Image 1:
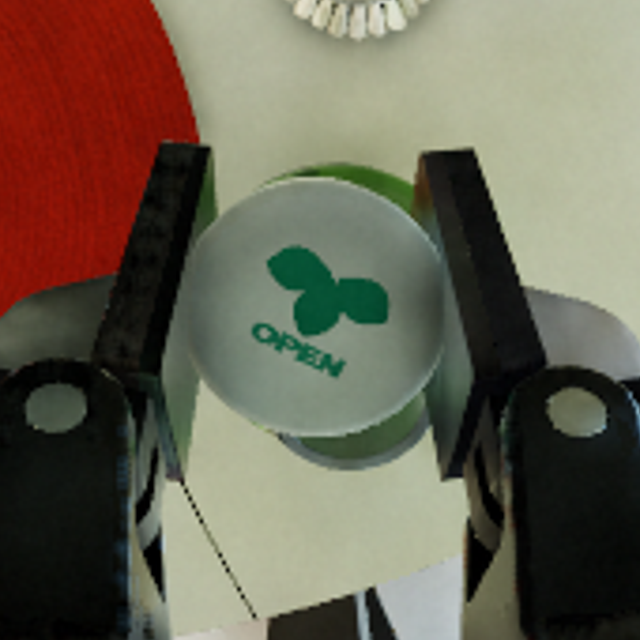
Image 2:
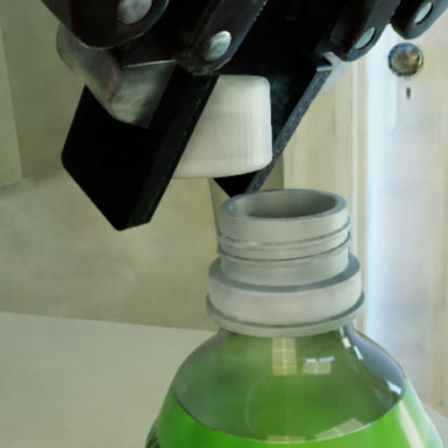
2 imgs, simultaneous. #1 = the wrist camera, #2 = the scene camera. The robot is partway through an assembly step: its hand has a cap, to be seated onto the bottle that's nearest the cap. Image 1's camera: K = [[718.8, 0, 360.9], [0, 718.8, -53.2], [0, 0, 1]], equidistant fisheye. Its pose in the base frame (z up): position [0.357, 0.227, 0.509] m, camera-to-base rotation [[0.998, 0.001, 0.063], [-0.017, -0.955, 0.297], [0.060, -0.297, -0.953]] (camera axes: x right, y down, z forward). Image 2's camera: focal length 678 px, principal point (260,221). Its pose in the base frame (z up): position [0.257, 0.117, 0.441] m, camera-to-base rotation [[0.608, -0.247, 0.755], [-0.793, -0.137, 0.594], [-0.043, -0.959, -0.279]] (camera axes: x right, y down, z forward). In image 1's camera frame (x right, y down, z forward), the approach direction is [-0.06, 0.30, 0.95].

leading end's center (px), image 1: (312,288)
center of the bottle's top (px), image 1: (351,394)
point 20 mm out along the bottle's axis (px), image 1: (360,445)
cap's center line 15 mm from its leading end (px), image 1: (315,311)
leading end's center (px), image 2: (198,165)
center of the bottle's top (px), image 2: (283,202)
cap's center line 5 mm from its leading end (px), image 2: (197,141)
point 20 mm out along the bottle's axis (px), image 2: (279,100)
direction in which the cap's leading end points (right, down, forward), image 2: [0.03, 0.96, 0.26]
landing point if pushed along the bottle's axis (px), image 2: (201,198)
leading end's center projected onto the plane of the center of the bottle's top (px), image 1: (313,280)
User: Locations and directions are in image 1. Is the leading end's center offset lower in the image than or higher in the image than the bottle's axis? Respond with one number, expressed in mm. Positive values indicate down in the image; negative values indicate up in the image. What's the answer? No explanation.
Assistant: -17.1
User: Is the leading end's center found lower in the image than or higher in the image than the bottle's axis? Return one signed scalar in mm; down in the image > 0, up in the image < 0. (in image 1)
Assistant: -17.1
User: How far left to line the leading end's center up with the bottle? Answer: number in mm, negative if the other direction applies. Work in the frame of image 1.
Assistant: -5.3
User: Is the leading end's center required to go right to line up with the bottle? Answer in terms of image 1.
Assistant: yes
